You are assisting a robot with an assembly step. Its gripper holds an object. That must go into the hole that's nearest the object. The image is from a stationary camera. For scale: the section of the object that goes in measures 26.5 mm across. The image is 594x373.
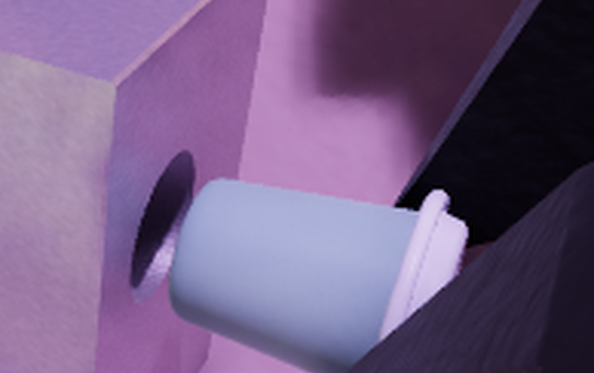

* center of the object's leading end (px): (193, 246)
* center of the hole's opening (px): (163, 227)
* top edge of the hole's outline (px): (189, 151)
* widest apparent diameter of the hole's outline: 159 px
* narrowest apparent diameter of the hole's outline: 44 px
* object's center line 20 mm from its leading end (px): (307, 279)
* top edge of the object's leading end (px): (214, 177)
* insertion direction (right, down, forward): [-0.90, -0.31, 0.31]
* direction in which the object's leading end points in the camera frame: [-0.90, -0.28, 0.33]
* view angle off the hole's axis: 74°
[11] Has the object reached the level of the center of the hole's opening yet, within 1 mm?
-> no
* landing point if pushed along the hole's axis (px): (159, 235)
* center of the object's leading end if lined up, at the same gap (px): (197, 238)
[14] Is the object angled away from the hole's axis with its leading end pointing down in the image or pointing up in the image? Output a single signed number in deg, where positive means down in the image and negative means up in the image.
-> +2
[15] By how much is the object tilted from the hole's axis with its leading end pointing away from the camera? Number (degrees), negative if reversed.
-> +1
